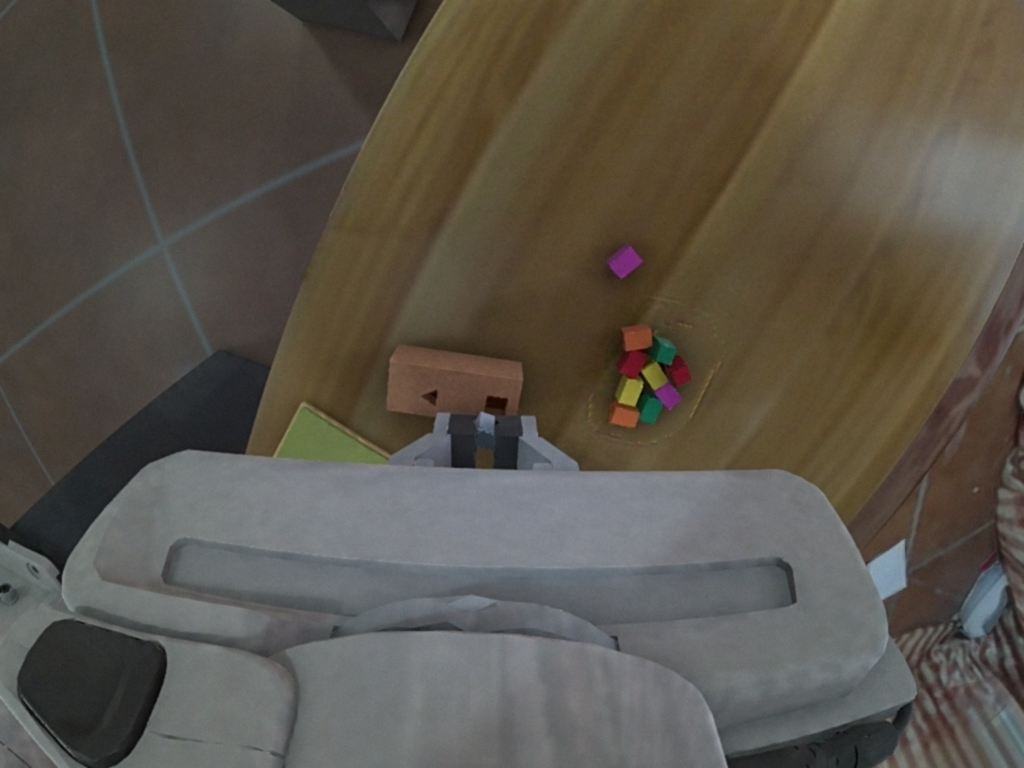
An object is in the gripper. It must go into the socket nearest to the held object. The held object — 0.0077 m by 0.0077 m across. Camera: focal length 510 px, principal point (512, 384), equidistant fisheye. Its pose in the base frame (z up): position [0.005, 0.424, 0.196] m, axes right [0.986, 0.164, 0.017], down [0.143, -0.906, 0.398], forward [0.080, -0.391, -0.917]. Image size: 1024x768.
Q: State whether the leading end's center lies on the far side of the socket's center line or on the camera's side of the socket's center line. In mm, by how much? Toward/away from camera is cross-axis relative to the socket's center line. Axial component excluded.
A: 3.0 mm to the far side
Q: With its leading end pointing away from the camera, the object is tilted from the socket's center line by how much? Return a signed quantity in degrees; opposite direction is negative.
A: -8
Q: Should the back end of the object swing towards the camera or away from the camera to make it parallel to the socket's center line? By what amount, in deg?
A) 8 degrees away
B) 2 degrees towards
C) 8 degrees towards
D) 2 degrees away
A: C
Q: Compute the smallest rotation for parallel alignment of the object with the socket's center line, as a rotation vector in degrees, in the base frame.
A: [-8, -1, 0]
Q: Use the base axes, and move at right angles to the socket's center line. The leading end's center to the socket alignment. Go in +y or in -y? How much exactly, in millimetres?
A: 3.4 mm +y
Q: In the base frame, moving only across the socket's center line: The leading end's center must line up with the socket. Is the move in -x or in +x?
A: +x
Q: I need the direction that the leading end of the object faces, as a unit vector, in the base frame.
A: [-0.02, 0.14, -0.99]
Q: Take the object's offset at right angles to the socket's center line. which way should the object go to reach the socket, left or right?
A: right
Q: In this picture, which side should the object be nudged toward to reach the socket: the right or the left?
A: It should be nudged toward the right.
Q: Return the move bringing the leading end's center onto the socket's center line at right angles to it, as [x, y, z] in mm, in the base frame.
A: [3.0, 3.4, 0.0]
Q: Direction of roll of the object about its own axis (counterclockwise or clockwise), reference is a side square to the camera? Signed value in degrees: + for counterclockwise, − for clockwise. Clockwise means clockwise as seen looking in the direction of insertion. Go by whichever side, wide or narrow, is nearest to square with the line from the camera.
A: -18
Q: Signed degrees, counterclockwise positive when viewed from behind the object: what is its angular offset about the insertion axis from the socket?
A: -13
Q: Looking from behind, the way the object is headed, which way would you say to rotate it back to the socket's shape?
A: Counterclockwise.
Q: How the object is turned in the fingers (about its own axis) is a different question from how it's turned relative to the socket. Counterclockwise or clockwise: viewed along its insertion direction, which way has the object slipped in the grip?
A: It has slipped clockwise in the grip.
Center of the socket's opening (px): (496, 406)
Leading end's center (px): (486, 422)
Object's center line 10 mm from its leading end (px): (485, 438)
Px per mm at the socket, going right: 2.6
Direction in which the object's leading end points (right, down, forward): [-0.01, -0.53, 0.85]
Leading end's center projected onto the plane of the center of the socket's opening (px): (487, 413)
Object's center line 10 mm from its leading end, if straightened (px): (485, 435)
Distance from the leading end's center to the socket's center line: 4.5 mm
